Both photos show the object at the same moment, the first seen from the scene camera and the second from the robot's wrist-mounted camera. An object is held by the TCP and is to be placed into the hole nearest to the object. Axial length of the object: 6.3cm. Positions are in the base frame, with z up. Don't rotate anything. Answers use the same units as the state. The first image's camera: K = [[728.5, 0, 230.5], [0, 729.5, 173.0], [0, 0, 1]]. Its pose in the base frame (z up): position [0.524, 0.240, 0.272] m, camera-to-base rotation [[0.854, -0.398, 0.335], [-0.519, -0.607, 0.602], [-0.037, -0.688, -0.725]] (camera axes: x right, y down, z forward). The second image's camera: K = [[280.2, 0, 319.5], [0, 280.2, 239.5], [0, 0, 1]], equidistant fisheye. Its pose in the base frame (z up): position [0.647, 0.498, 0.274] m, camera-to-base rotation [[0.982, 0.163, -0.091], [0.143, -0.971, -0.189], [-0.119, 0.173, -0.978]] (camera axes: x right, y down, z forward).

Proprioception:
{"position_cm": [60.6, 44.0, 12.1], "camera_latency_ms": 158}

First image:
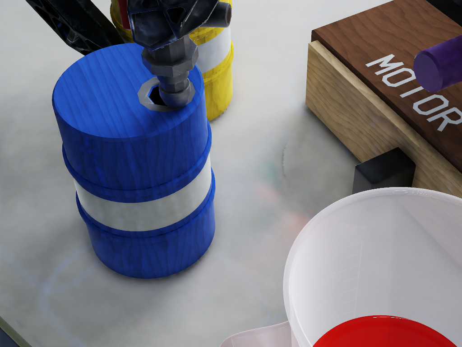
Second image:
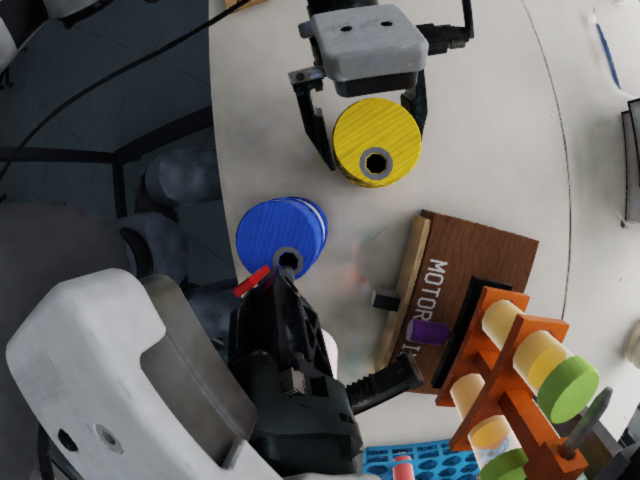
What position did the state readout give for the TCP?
[60.6, 44.0, 12.1]
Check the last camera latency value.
158 ms
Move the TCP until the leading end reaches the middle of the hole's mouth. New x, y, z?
[60.5, 44.7, 12.0]
